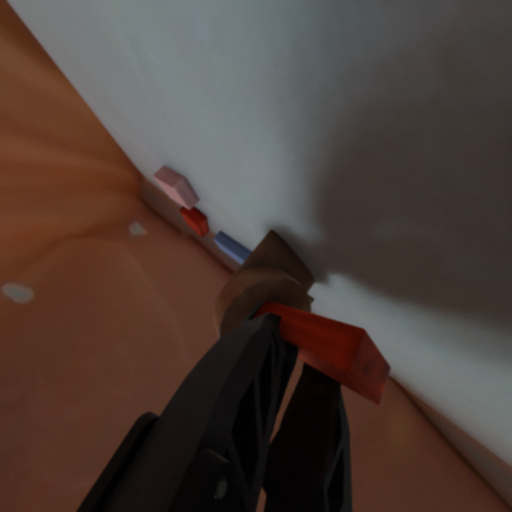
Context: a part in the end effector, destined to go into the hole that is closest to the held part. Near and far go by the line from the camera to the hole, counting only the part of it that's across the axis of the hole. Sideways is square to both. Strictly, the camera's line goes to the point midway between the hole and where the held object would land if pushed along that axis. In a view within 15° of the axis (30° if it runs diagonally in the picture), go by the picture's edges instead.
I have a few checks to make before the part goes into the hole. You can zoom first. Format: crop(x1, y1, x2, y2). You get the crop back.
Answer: crop(130, 232, 410, 512)
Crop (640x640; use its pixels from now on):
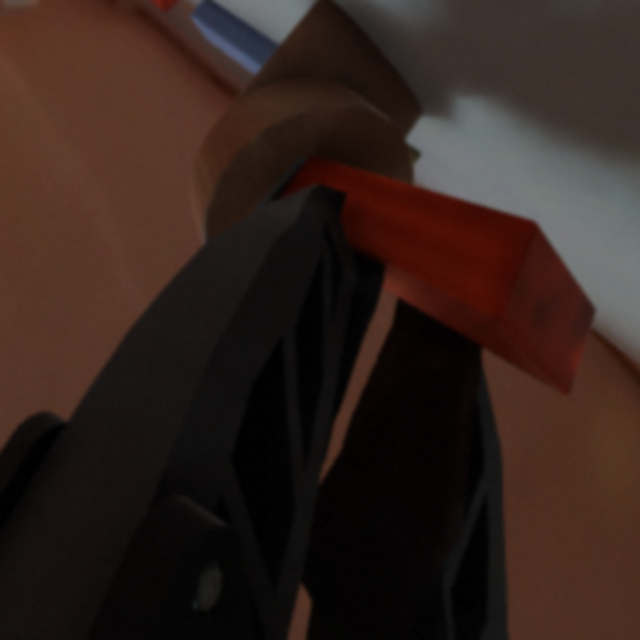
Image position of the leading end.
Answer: (323, 209)
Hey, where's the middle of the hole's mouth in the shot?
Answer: (318, 210)
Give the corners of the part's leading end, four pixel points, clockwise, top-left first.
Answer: (307, 152), (366, 215), (337, 263), (272, 202)
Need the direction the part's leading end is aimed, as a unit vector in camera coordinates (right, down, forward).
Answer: [-0.54, 0.02, 0.84]
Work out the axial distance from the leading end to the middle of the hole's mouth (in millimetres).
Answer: 3.6 mm
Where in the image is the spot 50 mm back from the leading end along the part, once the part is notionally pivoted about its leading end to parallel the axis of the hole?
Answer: (452, 395)
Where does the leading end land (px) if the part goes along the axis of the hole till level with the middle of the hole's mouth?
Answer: (317, 201)
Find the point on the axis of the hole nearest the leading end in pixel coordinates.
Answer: (323, 218)
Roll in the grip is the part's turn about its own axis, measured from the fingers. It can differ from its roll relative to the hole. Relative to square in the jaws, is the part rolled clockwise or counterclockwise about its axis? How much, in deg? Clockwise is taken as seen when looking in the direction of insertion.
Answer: counterclockwise, 2°
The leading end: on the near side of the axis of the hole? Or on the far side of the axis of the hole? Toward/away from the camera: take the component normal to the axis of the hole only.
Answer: near side
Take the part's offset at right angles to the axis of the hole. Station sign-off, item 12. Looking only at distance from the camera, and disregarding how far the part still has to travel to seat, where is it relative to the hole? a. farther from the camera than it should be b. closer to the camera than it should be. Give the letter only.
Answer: b
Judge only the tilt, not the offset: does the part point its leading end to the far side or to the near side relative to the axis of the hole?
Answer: far side
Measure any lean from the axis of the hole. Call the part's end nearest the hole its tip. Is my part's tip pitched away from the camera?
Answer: Yes.
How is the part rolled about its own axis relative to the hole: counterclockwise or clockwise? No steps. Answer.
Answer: clockwise
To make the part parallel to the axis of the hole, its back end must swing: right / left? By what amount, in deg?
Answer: left, 20°
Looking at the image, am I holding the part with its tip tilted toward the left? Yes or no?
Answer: Yes
